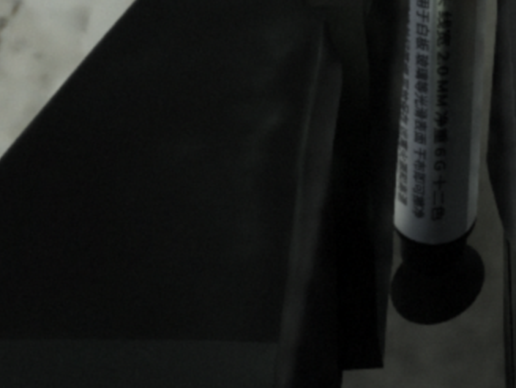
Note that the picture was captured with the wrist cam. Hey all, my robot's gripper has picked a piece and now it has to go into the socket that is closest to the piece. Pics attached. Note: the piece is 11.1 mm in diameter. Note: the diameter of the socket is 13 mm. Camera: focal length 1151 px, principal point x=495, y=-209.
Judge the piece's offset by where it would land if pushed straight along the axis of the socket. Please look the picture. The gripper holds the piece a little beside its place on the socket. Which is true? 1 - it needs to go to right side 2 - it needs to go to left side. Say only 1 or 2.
2
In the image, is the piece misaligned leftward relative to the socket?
No
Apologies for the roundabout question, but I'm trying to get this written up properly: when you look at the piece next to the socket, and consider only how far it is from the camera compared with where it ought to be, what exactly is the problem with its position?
It's too far from the camera
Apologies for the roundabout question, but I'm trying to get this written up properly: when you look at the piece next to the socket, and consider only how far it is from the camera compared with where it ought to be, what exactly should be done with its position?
Move it closer to the camera
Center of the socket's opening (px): x=437, y=280
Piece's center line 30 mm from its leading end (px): x=437, y=75
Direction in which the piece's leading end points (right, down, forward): [-0.05, 0.89, 0.45]
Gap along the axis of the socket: 3 mm
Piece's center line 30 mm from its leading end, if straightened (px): x=369, y=86
